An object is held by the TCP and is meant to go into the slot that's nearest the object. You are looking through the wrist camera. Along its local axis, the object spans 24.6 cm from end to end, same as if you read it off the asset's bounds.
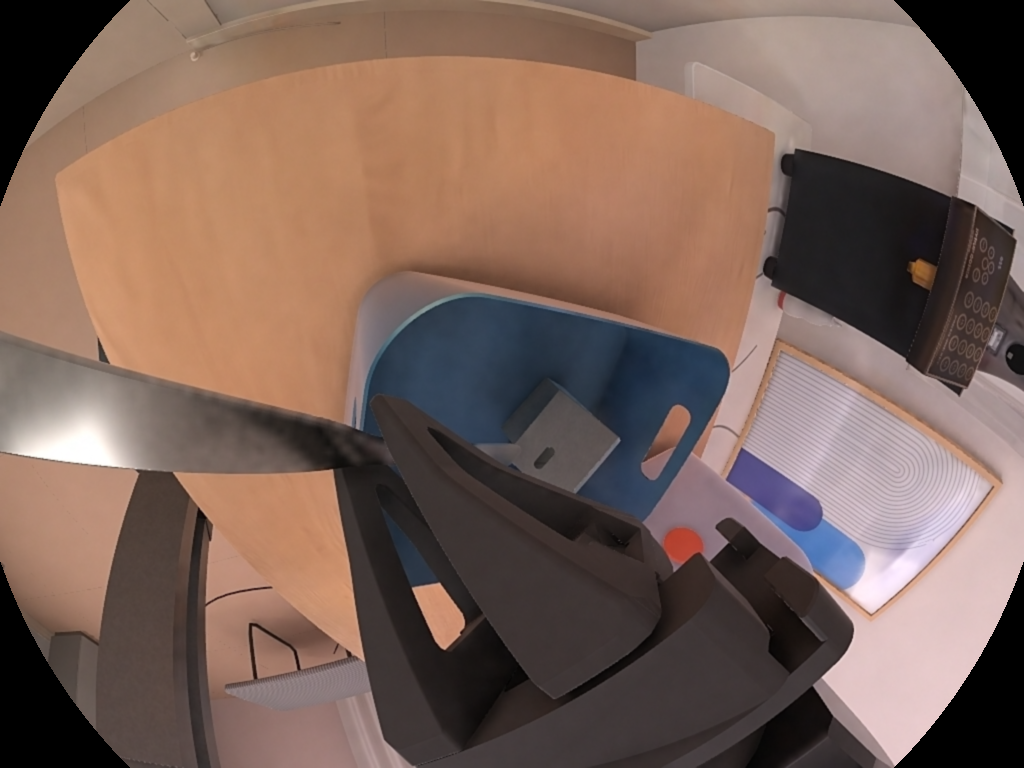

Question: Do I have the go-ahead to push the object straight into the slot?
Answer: No. Move the object 8.3 mm right and 0.7 mm down in the image. Then guide it straight in.

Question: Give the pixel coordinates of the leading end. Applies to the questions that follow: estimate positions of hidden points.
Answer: (514,456)

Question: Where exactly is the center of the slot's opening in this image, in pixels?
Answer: (544,457)

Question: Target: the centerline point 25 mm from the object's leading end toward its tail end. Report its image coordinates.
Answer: (498,455)

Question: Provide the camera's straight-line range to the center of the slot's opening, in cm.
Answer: 22.9 cm

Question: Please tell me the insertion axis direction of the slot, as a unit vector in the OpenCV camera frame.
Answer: [0.30, 0.20, 0.93]

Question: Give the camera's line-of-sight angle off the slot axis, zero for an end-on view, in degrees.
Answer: 13

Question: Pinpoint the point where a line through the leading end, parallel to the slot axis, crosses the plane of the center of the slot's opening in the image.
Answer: (531,456)

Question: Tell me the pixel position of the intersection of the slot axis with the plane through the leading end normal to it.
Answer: (529,457)

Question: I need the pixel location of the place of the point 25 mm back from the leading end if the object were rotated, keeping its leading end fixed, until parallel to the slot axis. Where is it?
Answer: (498,455)
